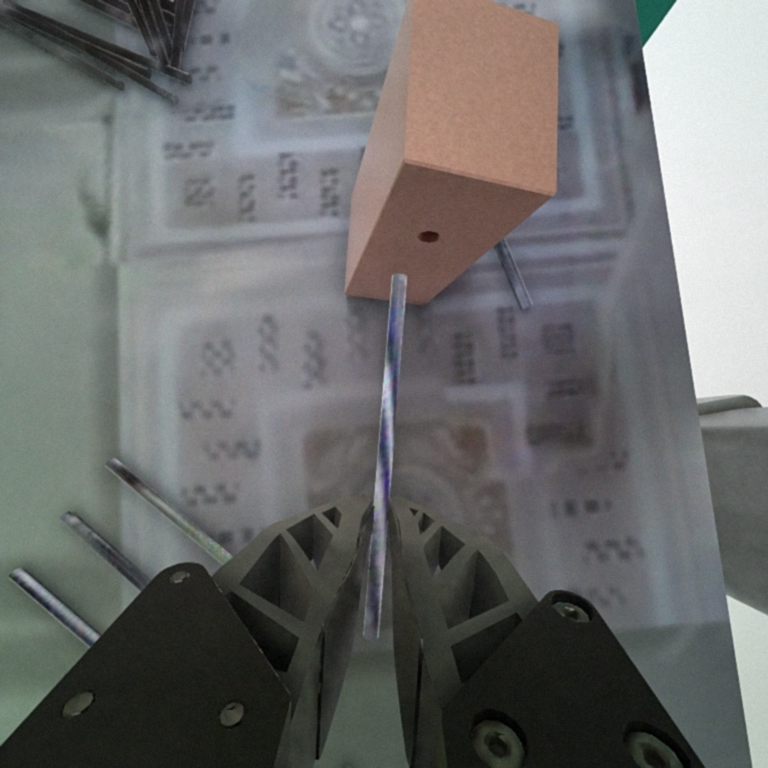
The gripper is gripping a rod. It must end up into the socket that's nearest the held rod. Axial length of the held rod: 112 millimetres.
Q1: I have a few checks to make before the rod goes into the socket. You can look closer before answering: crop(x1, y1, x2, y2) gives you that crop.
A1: crop(310, 190, 510, 390)
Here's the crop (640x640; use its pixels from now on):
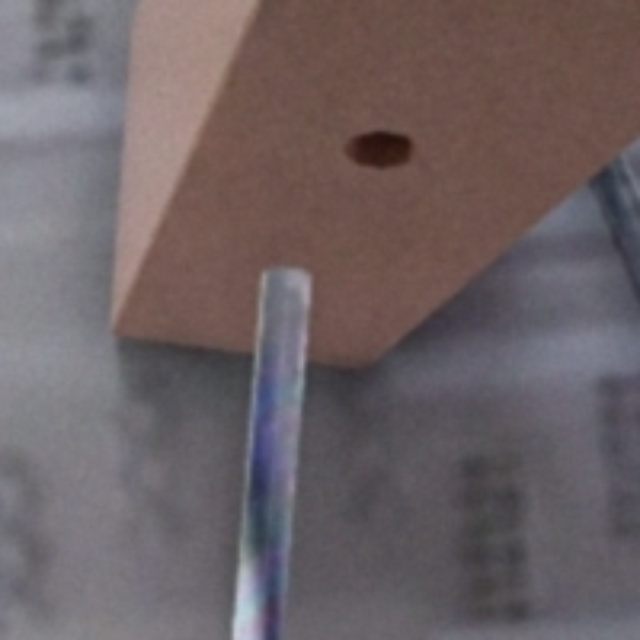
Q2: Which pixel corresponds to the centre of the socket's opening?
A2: [381, 150]
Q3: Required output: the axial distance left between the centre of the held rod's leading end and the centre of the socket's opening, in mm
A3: 10.1 mm
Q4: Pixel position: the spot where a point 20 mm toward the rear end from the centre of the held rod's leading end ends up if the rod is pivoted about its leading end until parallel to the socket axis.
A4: [275, 474]
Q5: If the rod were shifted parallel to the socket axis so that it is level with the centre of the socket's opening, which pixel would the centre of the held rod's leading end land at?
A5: [292, 176]
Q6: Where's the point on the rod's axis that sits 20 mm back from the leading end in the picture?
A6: [270, 477]
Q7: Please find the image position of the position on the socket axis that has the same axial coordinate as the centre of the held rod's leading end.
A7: [375, 253]
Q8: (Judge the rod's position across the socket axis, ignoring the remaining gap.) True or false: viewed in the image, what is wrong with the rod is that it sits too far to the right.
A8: False
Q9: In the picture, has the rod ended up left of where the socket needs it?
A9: Yes
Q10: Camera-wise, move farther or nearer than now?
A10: Nearer
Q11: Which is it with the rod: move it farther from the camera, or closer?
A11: Move it closer to the camera, 5.8 mm.
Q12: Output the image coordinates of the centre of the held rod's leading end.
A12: [286, 274]
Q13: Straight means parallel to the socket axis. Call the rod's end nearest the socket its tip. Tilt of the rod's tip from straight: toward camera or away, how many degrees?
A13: Toward, 5°
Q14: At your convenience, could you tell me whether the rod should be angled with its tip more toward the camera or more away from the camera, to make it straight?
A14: Away
